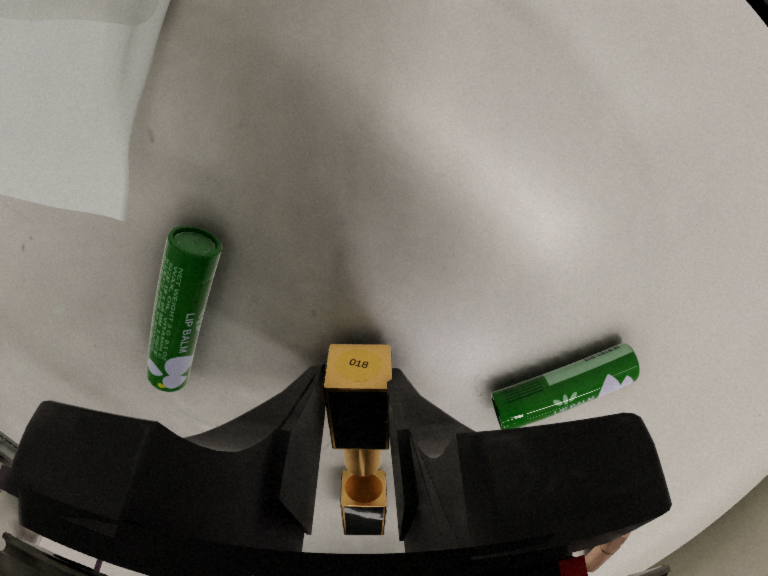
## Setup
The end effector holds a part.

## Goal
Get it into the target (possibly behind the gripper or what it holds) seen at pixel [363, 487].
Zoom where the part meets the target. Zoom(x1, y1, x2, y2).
zoom(230, 340, 430, 540)
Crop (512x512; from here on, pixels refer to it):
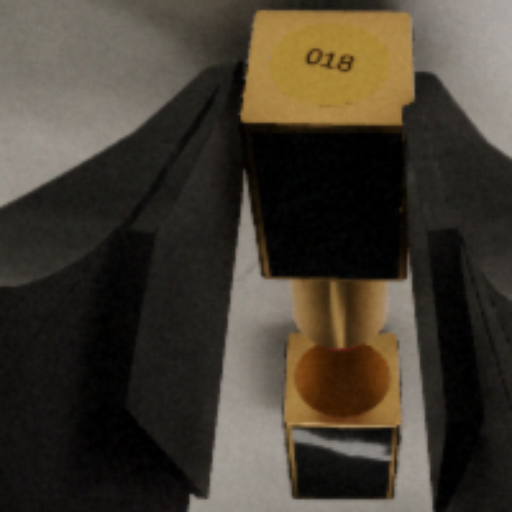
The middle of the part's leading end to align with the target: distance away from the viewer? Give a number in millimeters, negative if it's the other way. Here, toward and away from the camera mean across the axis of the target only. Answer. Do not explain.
+0.7
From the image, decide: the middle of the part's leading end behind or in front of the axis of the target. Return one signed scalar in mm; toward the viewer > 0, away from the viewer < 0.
+0.7
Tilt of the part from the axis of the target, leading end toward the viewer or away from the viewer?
Away
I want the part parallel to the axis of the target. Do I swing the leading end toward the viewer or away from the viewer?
Toward
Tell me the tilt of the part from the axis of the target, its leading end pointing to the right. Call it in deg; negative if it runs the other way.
+1
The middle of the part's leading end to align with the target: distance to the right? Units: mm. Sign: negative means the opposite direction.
+0.3
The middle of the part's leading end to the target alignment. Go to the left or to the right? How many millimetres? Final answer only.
Right, 0.3 mm
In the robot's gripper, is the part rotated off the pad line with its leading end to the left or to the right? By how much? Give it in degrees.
0 deg
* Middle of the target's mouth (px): (342, 377)
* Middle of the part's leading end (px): (340, 323)
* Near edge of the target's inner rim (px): (342, 417)
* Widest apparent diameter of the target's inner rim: 96 px
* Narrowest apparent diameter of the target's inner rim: 78 px
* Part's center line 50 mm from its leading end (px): (333, 150)
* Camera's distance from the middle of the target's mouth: 20.5 cm
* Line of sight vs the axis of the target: 32 deg
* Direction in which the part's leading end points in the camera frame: [-0.02, 0.85, 0.53]
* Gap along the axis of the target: 20.4 mm
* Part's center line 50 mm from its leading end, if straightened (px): (340, 133)
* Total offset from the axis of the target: 0.7 mm
